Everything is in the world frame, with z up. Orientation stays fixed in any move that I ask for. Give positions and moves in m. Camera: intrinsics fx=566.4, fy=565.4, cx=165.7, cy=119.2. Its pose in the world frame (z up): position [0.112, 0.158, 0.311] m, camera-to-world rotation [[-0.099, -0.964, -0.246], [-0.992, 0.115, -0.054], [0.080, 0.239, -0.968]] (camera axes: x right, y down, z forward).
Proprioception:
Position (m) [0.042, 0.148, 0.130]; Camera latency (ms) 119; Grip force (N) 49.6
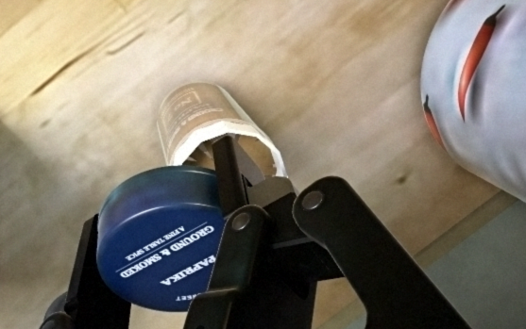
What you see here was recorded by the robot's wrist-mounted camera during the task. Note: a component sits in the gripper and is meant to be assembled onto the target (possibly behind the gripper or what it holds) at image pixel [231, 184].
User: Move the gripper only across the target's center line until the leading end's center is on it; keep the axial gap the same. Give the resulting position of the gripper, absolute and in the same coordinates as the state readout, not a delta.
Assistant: [0.038, 0.123, 0.130]
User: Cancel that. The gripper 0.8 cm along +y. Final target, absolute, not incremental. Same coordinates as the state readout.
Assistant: [0.042, 0.156, 0.130]
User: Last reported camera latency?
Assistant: 119 ms
